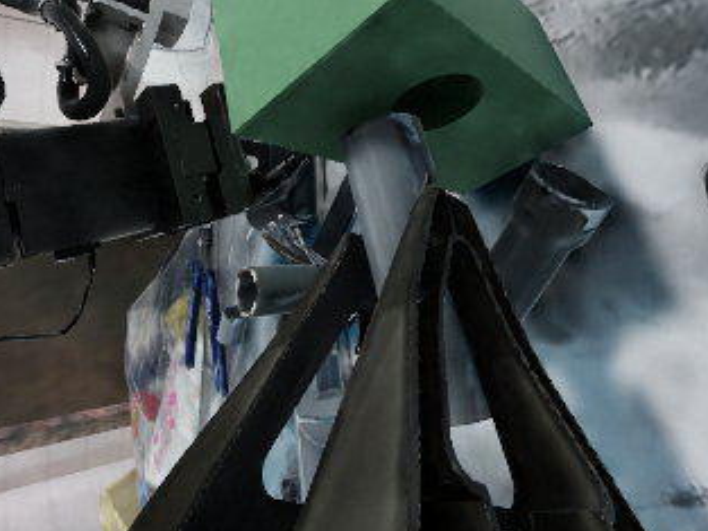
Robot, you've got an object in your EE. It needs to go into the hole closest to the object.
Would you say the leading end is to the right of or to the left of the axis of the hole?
left

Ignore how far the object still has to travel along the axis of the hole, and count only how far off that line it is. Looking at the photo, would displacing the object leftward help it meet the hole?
No

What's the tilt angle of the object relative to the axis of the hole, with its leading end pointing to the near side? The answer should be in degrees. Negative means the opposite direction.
7

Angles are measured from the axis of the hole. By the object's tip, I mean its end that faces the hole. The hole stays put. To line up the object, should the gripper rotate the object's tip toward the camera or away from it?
Rotate the tip 7° away from the camera.

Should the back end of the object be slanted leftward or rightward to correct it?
It should be slanted rightward.

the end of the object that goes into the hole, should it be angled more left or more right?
left
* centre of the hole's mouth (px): [436, 105]
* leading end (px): [379, 130]
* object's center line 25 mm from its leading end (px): [404, 219]
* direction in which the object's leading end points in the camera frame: [-0.25, -0.91, 0.33]
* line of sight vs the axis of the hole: 60 degrees
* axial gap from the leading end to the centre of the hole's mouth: 2.7 mm
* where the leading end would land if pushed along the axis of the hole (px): [376, 121]
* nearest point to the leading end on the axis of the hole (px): [439, 113]
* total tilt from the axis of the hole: 7 degrees
